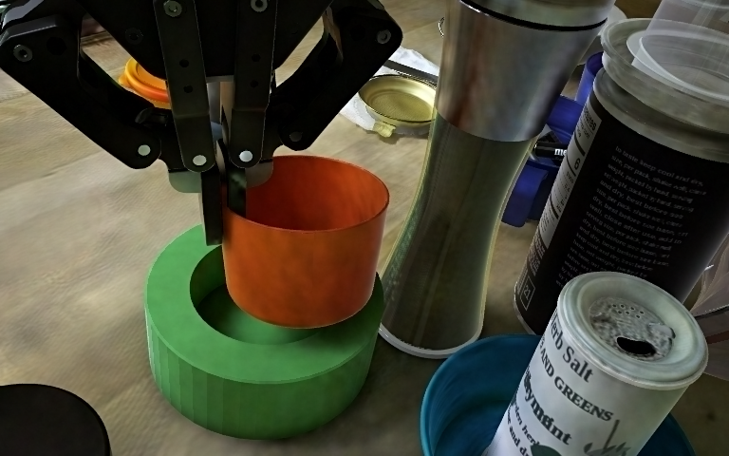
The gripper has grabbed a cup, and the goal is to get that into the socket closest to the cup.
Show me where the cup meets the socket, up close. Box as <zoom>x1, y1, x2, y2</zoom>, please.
<zoom>120, 60, 510, 450</zoom>
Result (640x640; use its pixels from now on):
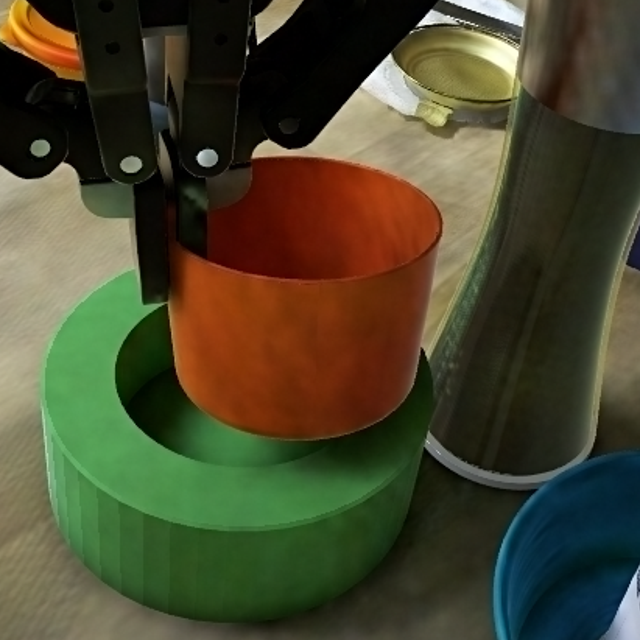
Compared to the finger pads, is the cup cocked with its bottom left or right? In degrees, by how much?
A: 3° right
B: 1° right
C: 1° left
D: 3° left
D
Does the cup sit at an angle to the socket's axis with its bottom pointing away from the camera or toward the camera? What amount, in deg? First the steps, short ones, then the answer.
If it were straight, the cup would be seen about 45° from end-on
It's seen about 55° from end-on
Its rear end leans 55 - 45 = 10° away from the camera, so its bottom points toward the camera
Answer: Toward, 10°
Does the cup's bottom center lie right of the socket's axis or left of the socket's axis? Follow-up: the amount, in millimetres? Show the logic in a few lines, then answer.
Bottom at (296, 375), socket at (243, 369)
Gap along the axis ≈ 5.6 mm
Pushed straight in, it lands at (295, 389)
Its miss has a component of 53.1 px right
Scale that way ≈ 3.55 px/mm
Offset = 53.1 / 3.55 = 15.0 mm
Answer: Right, 15.0 mm
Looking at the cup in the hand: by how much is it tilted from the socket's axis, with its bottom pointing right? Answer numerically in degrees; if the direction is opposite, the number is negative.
4
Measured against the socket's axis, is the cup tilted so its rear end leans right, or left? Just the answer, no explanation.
Left
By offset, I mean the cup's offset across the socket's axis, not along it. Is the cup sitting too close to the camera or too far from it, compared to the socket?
Too close
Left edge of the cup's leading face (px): (184, 370)
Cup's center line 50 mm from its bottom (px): (303, 214)
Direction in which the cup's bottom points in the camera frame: [-0.08, 0.87, 0.49]
